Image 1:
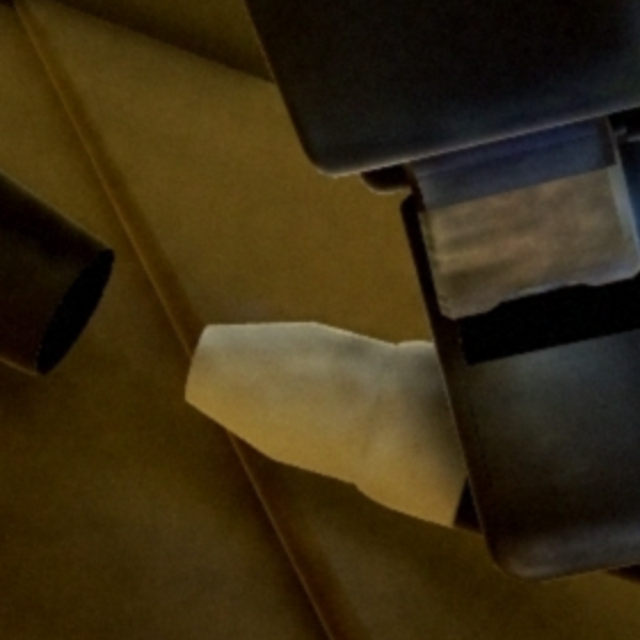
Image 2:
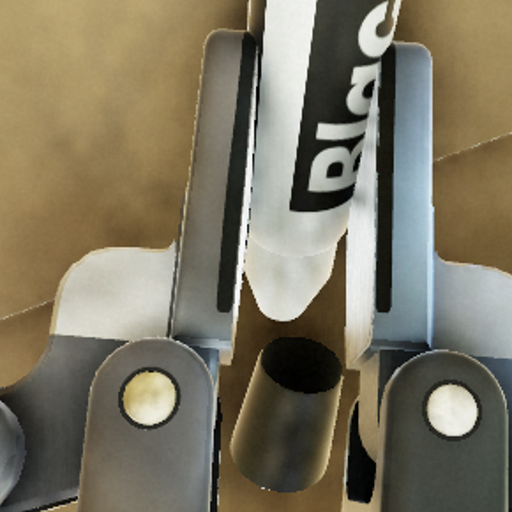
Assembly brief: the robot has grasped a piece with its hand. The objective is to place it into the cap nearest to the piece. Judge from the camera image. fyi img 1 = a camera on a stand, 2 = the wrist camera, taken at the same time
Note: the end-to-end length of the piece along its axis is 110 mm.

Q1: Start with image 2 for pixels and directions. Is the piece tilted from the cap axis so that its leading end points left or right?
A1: right
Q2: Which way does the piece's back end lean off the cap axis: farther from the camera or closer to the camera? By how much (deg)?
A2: closer, 13°
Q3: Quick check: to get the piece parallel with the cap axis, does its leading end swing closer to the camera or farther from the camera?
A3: closer
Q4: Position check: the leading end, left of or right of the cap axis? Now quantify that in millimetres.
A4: left, 5.8 mm
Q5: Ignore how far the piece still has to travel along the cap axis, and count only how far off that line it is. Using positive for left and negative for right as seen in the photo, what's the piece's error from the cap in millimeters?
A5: +5.8 mm
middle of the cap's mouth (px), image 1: [72, 311]
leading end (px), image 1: [197, 363]
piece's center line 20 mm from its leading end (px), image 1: [390, 418]
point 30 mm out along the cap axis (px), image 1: [334, 462]
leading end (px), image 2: [281, 302]
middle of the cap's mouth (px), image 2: [301, 364]
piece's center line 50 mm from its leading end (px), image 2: [318, 35]
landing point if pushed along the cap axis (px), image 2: [268, 359]
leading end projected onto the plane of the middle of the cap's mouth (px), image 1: [92, 302]
